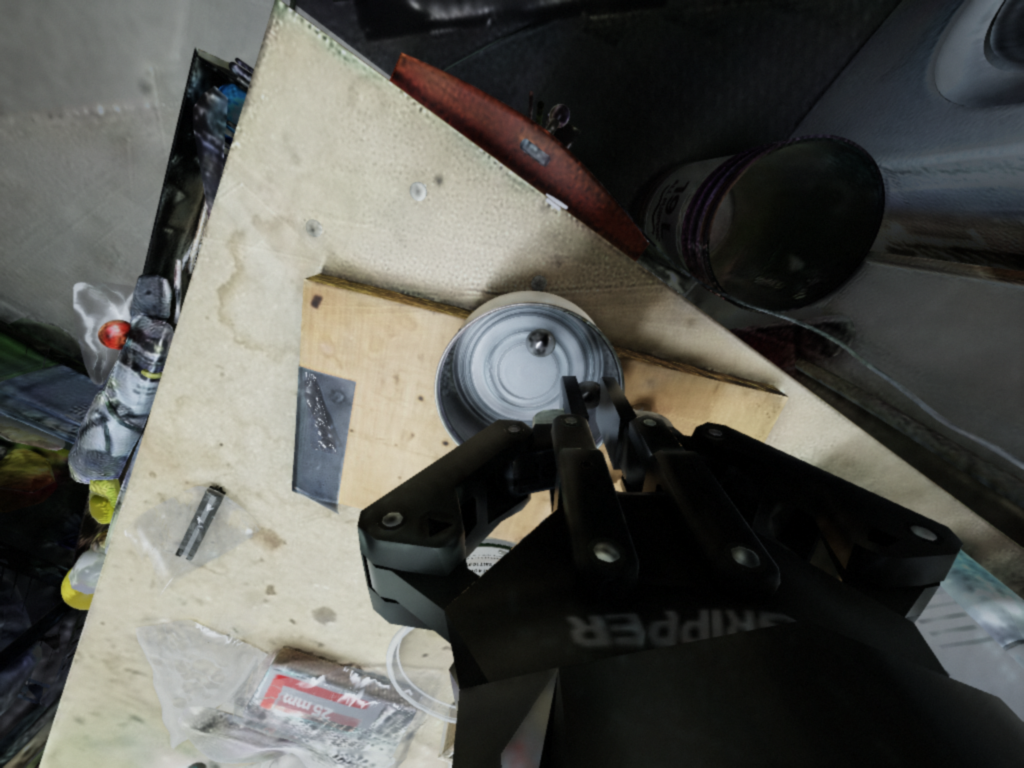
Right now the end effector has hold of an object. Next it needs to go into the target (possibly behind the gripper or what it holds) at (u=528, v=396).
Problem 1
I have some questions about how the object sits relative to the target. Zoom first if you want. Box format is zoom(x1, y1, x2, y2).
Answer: zoom(310, 100, 800, 590)
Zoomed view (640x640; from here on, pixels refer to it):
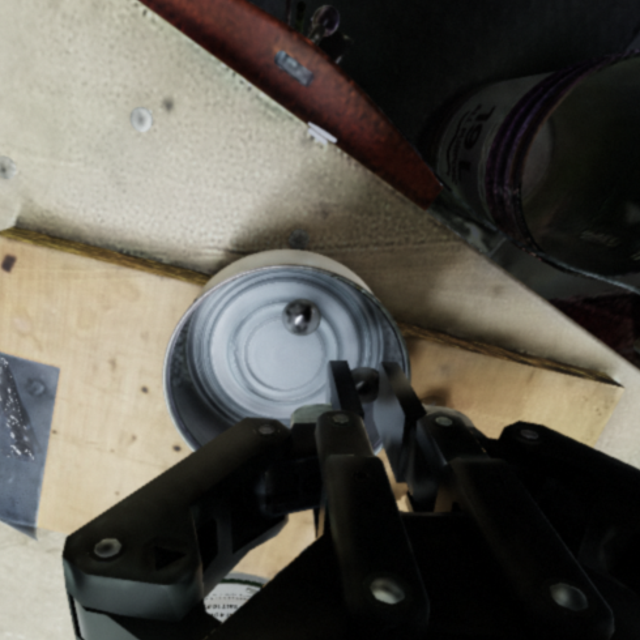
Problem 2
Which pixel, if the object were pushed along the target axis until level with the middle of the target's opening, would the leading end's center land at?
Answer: [359, 376]
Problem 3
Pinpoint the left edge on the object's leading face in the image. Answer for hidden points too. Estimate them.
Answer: [339, 387]
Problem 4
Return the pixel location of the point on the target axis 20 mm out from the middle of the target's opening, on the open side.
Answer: [286, 415]
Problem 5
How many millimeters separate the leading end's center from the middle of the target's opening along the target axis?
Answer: 6 mm
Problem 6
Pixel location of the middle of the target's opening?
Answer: [285, 387]
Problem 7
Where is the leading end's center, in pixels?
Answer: [361, 384]
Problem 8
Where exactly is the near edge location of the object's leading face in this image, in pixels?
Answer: [359, 366]
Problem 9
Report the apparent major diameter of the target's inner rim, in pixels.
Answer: 240 px
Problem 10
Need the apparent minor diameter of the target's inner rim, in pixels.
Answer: 217 px
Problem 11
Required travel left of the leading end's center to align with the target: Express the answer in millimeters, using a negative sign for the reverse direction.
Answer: 25
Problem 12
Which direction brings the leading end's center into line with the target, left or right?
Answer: Left
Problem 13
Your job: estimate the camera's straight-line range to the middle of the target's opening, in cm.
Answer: 18.0 cm
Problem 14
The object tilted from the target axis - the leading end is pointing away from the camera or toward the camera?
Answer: Toward
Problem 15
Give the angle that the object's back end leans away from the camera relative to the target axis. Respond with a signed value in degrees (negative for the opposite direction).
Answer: 11
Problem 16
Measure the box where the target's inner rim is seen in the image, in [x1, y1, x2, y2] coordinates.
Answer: [167, 268, 406, 486]
